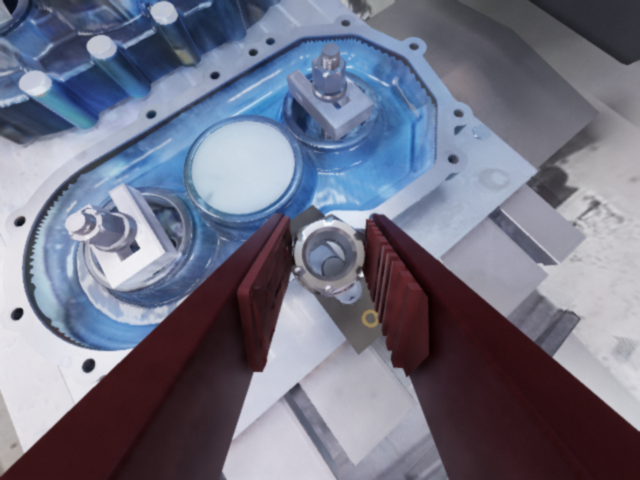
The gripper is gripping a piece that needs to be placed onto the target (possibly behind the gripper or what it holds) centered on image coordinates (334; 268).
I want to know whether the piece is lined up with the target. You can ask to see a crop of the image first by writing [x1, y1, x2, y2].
[270, 190, 400, 320]
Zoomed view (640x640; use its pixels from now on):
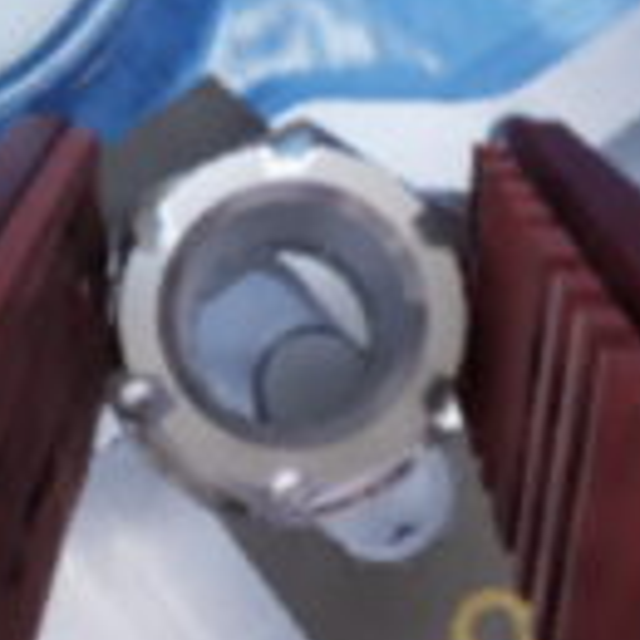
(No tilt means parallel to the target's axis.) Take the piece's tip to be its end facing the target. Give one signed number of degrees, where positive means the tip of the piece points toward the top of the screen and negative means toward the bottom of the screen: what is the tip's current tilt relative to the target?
4
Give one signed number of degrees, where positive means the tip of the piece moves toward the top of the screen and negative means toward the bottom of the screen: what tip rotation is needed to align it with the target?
-4
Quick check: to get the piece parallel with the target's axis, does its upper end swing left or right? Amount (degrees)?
0°
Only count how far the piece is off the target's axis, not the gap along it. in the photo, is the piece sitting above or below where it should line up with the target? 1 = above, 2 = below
1
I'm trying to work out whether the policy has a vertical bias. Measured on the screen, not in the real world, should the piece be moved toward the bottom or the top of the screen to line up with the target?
Bottom
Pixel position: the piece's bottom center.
x=281, y=338
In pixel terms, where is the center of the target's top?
x=316, y=386
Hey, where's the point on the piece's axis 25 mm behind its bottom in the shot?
x=292, y=311
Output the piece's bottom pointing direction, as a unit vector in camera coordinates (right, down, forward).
[0.01, 0.16, 0.99]
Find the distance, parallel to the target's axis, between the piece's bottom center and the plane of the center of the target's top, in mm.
Hard to tell from nearly end-on: roughly 18 to 31 mm. A side view would help.
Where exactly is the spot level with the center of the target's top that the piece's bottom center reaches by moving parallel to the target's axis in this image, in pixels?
x=277, y=368
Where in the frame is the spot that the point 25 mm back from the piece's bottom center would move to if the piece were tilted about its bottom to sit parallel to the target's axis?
x=289, y=287
